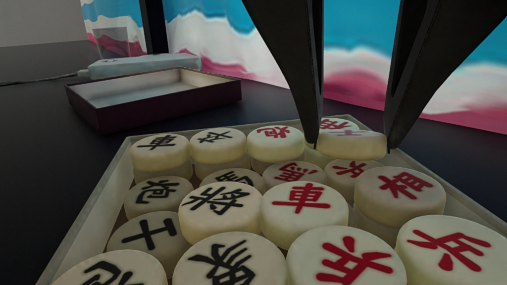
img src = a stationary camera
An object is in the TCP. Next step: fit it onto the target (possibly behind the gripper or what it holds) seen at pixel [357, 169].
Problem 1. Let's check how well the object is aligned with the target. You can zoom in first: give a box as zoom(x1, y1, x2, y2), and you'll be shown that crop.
zoom(270, 80, 430, 240)
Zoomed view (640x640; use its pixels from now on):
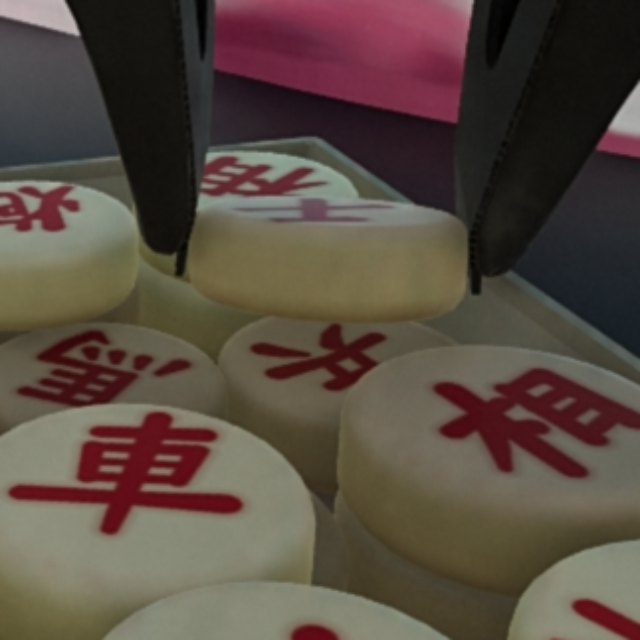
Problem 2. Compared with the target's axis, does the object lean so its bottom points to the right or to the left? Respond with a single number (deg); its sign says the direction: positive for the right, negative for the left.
1
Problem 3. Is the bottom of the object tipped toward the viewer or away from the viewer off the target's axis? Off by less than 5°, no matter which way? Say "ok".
toward
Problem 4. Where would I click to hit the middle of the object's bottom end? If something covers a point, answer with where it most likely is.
[321, 299]
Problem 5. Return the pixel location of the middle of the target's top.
[349, 357]
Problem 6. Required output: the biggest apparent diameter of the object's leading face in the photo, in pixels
272
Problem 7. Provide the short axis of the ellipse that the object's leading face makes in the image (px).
50
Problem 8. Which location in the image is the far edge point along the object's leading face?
[325, 276]
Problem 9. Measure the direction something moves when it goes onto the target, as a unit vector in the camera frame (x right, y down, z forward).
[0.05, 0.92, 0.38]
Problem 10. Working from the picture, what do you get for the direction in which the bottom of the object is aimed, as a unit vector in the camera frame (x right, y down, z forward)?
[-0.01, 0.99, 0.16]
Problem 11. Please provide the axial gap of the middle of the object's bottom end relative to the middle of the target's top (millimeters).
6
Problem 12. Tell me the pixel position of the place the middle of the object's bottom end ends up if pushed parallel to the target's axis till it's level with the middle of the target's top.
[317, 355]
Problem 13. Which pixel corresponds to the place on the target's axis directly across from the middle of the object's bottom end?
[354, 300]
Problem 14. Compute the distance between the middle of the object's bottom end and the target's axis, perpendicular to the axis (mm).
3
